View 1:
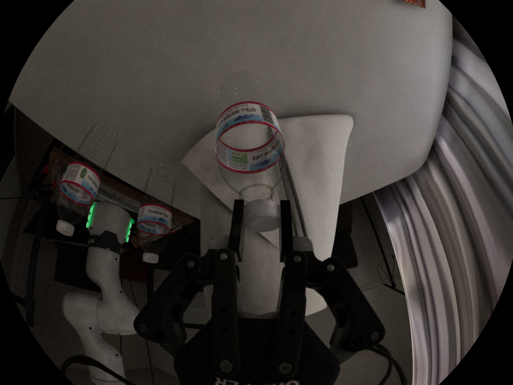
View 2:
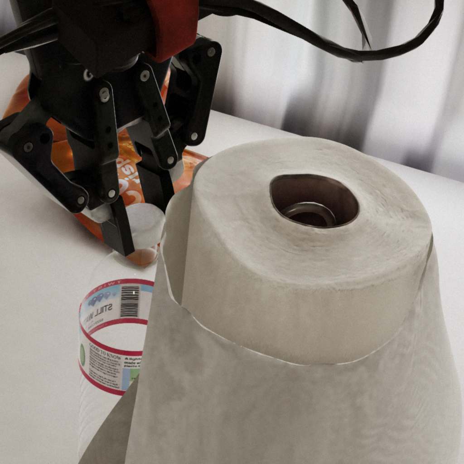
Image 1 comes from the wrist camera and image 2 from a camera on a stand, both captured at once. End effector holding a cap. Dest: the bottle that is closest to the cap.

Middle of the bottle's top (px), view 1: [258, 206]
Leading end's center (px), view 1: [262, 210]
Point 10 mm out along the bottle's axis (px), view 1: [259, 219]
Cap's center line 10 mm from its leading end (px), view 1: [262, 222]
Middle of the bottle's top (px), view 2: [137, 238]
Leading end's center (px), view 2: [142, 233]
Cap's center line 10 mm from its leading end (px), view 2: [140, 219]
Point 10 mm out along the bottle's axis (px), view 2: [138, 224]
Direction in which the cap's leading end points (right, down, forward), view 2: [0.07, 0.77, 0.63]
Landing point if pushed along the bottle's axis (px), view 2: [142, 237]
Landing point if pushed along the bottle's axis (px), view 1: [261, 206]
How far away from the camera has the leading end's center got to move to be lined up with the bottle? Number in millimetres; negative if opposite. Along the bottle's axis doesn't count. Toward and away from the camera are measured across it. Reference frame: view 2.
-1.3
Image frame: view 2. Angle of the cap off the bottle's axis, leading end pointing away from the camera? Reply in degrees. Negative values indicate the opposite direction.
1
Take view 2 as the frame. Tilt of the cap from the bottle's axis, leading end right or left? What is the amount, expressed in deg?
Right, 10°
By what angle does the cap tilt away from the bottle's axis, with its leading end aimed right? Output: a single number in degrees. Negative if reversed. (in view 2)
10
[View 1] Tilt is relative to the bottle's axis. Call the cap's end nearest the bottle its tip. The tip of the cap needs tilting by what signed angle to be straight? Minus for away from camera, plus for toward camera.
+6°
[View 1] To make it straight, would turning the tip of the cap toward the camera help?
Yes
